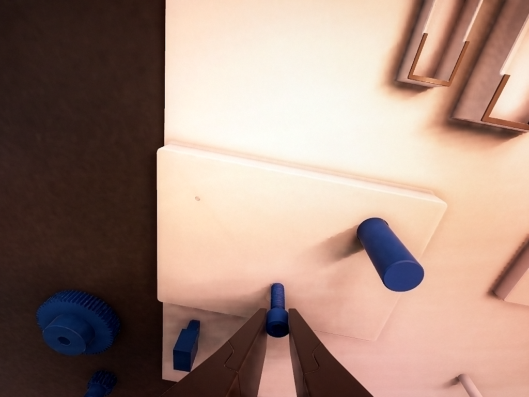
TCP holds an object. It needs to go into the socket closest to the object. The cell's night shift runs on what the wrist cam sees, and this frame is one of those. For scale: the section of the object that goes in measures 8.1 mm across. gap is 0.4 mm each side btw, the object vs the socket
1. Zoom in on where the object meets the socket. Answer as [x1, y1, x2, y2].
[230, 230, 330, 330]
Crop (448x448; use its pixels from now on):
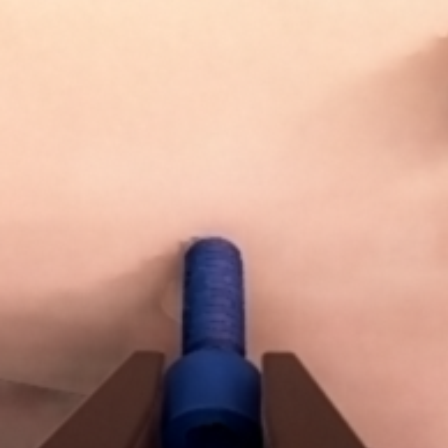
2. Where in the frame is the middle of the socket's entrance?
(193, 299)
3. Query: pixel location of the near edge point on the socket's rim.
(194, 275)
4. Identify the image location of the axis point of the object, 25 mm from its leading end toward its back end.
(213, 420)
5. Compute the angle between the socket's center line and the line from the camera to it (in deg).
45°
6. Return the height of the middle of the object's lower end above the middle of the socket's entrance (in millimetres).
1.3 mm
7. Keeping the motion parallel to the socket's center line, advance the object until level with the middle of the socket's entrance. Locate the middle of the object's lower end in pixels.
(213, 253)
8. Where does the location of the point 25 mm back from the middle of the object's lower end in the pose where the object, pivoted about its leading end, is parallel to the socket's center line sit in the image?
(209, 418)
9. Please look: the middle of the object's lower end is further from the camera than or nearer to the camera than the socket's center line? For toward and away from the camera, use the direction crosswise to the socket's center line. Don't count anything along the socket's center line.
nearer
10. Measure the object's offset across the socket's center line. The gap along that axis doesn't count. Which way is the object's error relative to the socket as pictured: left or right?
Right
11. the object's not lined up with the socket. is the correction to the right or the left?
to the left
